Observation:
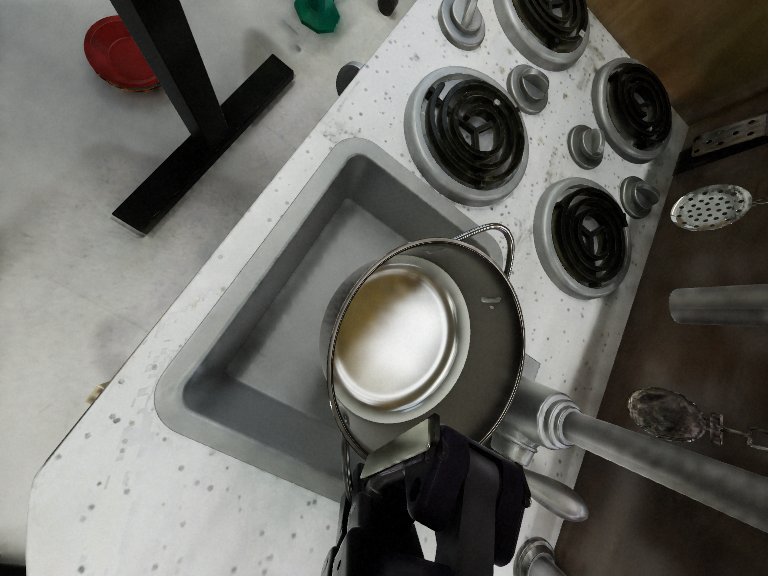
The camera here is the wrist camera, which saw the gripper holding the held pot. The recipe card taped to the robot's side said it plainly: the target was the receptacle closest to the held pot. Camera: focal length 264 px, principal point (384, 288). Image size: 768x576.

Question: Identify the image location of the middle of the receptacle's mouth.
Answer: (366, 314)
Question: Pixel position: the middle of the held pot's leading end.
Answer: (395, 334)
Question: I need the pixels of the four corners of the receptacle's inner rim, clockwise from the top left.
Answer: (357, 147), (495, 255), (377, 498), (170, 403)
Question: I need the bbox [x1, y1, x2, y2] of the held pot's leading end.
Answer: [327, 266, 450, 404]
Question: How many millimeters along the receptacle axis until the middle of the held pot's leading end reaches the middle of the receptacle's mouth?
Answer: Unclear when looking along the axis: roughly 4 to 26 mm. A side view would help.
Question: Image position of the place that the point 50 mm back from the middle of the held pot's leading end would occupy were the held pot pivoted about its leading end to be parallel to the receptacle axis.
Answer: (424, 341)
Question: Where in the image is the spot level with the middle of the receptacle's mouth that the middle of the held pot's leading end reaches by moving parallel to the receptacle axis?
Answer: (389, 333)
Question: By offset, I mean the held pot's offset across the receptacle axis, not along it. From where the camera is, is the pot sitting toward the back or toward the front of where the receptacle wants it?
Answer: back
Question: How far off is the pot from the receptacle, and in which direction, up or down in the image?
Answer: 12.7 mm down
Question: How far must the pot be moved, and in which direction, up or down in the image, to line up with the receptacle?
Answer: 12.7 mm up
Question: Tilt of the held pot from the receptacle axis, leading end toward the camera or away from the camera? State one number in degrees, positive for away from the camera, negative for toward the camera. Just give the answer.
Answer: -7
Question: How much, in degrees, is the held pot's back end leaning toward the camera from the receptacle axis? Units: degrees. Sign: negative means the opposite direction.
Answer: -7
